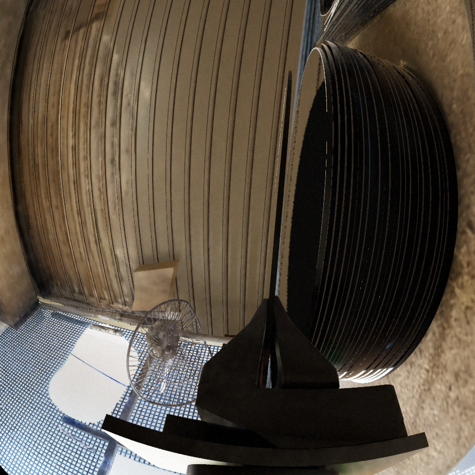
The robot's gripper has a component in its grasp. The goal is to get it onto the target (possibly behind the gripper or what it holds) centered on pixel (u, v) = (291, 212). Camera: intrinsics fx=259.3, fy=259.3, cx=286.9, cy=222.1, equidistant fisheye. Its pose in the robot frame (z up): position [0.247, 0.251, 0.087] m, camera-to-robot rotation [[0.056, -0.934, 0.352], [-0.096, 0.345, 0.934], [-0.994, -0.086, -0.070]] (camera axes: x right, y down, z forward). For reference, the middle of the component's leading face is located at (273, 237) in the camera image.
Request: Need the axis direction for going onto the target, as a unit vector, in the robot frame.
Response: [0.00, 0.00, -1.00]

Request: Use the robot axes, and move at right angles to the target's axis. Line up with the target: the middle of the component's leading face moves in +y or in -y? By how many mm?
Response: Hard to tell from this view: somewhere between 15 mm -y and 3 mm -y. A closer look or another angle would help.

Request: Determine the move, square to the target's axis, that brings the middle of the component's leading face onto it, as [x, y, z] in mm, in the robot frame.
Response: [23.8, -9.5, 0.0]

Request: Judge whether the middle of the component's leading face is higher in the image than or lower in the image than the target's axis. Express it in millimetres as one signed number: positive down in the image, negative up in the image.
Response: 26

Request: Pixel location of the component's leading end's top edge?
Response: (287, 93)

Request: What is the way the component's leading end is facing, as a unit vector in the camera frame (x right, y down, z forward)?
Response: [0.99, 0.09, 0.06]

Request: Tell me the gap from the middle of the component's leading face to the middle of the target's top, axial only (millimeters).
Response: 15 mm

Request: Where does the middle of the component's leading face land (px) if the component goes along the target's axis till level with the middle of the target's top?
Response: (289, 238)

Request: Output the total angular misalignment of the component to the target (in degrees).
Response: 0 deg
